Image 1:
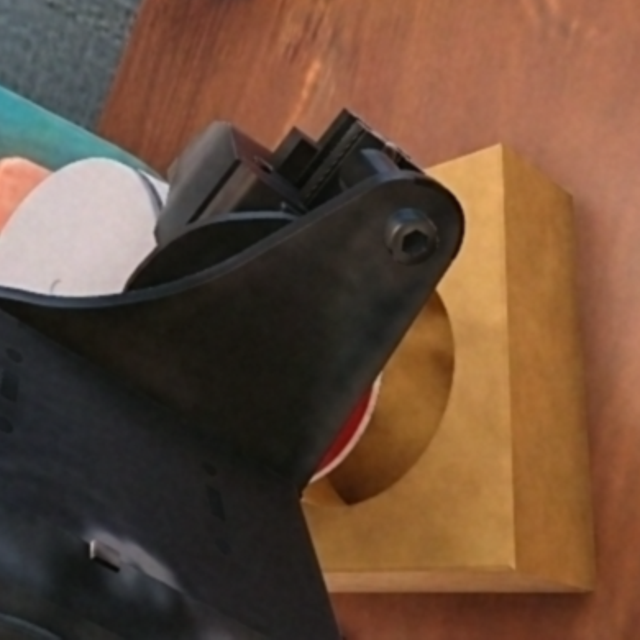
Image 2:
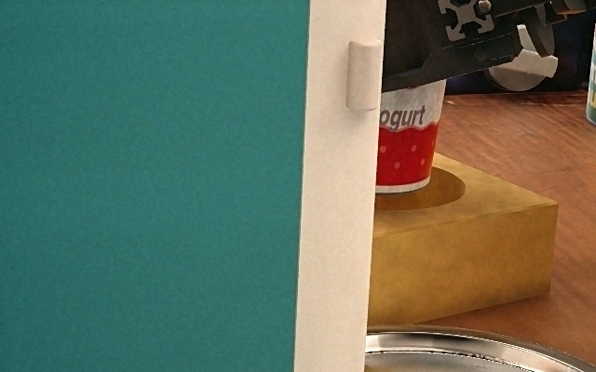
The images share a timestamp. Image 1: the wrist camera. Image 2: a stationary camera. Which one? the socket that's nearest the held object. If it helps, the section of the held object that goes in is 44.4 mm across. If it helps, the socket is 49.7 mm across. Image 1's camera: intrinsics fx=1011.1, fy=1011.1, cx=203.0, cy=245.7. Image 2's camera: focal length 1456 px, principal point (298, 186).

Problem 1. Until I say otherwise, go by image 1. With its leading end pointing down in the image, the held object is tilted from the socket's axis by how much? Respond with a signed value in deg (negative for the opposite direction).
0
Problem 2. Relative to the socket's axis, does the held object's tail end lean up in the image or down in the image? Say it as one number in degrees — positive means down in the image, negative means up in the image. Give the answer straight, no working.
0
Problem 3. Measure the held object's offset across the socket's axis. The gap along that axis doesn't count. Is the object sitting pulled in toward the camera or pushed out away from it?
Pushed out away from the camera, 8.9 mm.
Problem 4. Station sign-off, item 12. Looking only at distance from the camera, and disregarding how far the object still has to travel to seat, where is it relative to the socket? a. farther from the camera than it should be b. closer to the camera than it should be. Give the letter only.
a
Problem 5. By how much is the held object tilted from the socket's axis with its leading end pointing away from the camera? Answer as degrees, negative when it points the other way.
5
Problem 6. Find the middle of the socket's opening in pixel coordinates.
(343, 375)
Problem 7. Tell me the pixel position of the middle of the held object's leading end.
(290, 377)
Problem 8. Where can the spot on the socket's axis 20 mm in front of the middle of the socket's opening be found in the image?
(273, 346)
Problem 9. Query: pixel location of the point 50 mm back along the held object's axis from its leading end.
(102, 306)
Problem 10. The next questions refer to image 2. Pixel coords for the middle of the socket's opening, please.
(377, 182)
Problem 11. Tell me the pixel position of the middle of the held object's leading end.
(349, 171)
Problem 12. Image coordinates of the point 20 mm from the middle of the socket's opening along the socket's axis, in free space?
(381, 113)
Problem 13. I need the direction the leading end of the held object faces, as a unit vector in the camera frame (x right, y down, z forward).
[-0.13, 0.95, 0.29]
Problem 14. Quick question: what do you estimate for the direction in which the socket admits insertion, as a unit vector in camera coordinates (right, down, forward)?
[-0.04, 0.95, 0.30]
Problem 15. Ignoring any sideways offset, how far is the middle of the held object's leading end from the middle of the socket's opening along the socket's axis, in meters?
0.0044 m
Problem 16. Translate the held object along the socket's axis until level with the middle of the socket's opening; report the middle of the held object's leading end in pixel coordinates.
(348, 186)
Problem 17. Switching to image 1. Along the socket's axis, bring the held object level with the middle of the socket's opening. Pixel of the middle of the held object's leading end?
(304, 382)
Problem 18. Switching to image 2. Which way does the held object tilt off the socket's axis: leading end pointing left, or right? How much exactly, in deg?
Left, 5 deg
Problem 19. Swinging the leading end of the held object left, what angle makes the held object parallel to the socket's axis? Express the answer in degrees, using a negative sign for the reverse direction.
-5
